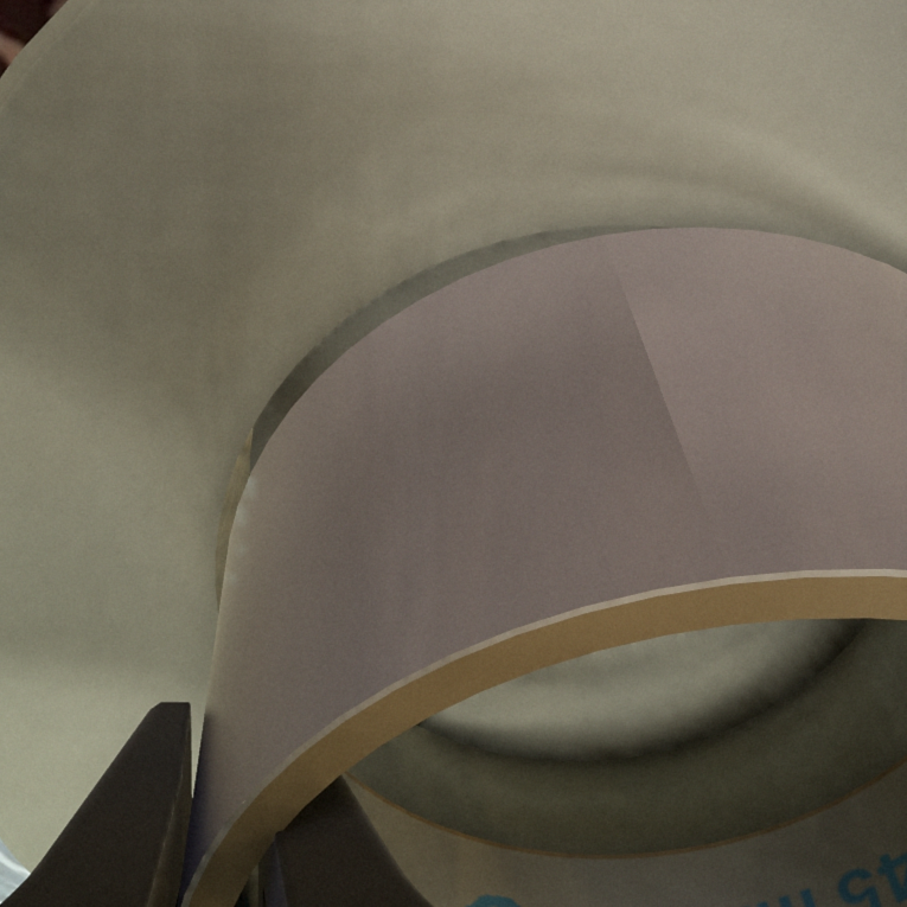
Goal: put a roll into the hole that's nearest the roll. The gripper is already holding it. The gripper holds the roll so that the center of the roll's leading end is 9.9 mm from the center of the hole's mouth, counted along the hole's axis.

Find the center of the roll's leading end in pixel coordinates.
(633, 607)

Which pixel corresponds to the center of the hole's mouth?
(594, 602)

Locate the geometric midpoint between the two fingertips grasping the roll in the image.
(225, 756)

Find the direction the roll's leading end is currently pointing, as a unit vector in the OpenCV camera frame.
[0.04, -0.56, 0.83]

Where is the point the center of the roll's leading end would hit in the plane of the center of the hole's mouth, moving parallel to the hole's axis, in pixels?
(622, 559)

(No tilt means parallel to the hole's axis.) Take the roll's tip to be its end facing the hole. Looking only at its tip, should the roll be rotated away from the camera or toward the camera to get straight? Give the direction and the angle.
Away from the camera, 10°

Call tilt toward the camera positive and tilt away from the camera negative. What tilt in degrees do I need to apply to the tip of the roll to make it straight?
-10°

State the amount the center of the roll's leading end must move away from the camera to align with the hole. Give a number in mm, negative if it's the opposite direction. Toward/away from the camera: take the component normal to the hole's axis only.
5

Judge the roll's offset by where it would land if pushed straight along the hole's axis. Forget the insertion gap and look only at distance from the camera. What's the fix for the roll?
Move it away from the camera.

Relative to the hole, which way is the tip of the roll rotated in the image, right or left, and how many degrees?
Left, 2 degrees

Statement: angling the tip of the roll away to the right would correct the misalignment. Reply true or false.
true

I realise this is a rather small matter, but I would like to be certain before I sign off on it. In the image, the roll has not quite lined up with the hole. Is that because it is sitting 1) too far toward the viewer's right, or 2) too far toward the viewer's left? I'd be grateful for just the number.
1
